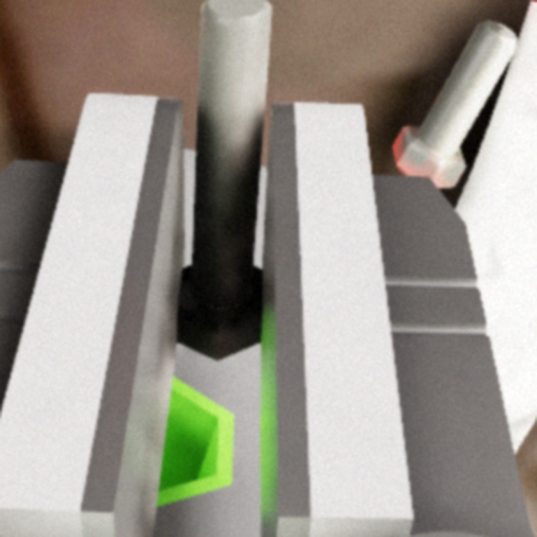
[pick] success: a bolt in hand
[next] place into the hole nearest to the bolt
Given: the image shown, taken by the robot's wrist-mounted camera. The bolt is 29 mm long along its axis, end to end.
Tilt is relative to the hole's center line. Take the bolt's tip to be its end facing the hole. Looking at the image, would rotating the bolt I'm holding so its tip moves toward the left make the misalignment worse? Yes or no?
No
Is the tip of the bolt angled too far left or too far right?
Too far right
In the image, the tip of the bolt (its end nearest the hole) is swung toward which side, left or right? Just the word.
right
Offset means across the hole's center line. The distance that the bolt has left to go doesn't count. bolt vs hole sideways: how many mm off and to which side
2 mm, right
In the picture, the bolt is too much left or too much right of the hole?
Too much right
